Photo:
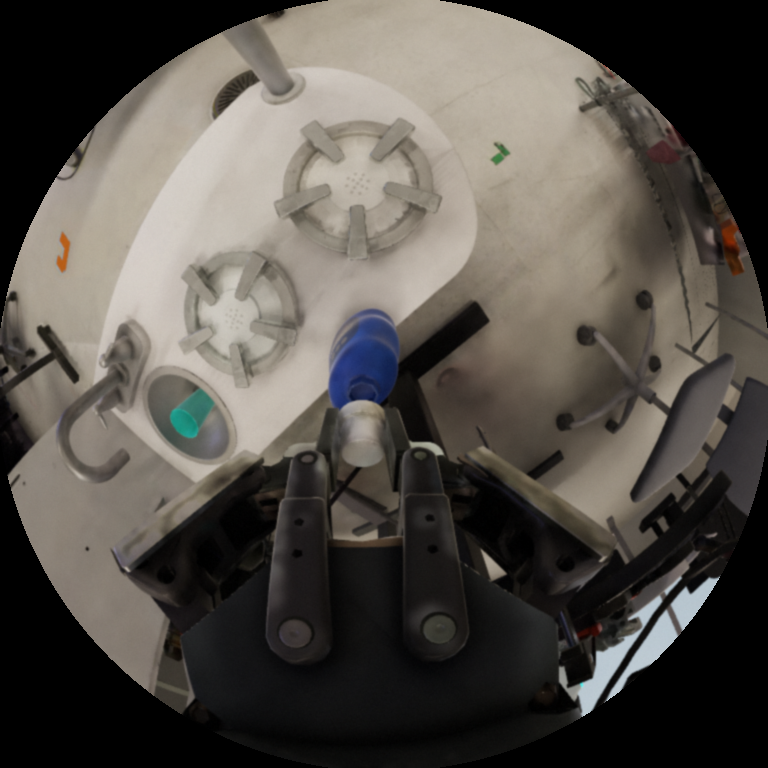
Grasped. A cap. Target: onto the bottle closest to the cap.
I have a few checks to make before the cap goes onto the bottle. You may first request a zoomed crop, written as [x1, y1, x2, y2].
[320, 340, 480, 500]
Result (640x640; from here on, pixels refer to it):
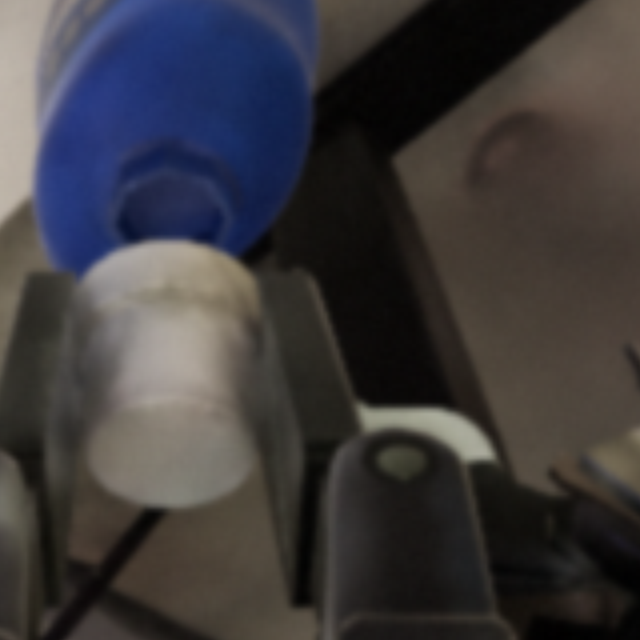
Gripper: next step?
Swing the cap's tail end 7° towards the camera, pivoting on its leading end. Shift the cap 5.7 mm away from the camera. Then guide it straight on.
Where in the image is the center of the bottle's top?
(170, 222)
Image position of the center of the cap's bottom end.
(168, 315)
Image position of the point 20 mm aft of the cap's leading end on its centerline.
(170, 436)
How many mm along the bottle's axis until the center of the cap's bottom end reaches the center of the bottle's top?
32.1 mm
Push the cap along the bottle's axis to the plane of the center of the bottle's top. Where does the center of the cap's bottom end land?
(170, 189)
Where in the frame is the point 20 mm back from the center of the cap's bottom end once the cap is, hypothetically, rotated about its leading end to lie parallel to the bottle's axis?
(167, 421)
